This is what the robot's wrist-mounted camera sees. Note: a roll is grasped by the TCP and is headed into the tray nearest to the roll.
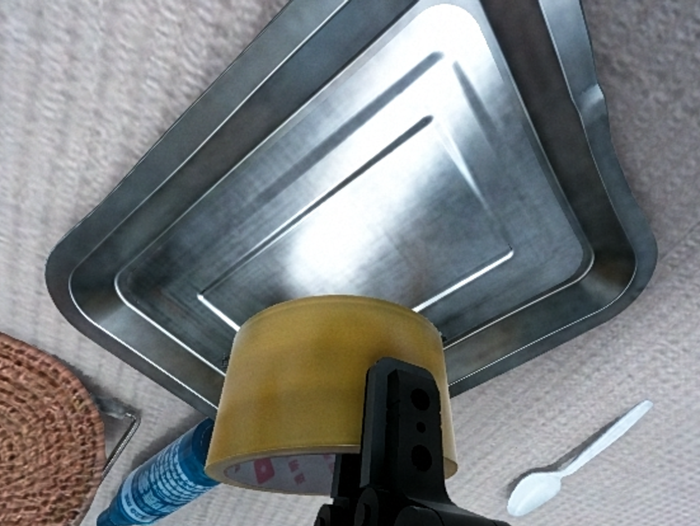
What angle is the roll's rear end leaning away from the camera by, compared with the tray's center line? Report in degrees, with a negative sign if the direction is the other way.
20

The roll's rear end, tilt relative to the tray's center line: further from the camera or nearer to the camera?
Further

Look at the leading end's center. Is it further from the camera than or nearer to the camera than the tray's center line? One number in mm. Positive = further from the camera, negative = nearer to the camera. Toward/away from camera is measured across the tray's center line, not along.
18.8

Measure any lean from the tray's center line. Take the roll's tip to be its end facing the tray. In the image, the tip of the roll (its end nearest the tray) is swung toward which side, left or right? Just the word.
left
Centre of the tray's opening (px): (346, 290)
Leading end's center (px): (339, 354)
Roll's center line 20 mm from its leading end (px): (337, 396)
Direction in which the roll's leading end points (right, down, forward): [-0.03, -0.82, 0.57]
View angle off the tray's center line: 33°
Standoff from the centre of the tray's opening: 25.1 mm
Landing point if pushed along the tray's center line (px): (344, 320)
